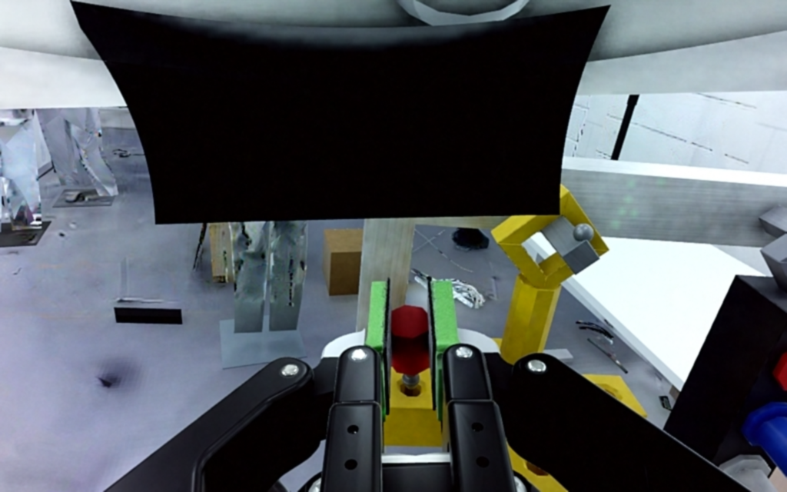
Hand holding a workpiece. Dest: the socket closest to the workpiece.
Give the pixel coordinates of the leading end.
(411, 385)

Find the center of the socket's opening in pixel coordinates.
(411, 386)

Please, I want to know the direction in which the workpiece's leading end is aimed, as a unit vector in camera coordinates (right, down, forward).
[0.05, 0.79, 0.61]

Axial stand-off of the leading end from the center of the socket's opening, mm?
2 mm

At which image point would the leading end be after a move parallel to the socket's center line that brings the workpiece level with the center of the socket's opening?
(410, 389)

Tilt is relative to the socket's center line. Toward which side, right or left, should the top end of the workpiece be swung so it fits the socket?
right

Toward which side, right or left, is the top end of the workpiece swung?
left

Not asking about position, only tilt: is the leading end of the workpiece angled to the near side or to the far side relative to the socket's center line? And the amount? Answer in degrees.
13 degrees to the far side

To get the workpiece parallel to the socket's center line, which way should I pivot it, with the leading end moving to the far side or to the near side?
Near side

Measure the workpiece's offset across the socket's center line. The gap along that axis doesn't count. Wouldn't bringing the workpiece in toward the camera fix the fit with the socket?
No

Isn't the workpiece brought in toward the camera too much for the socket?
Yes
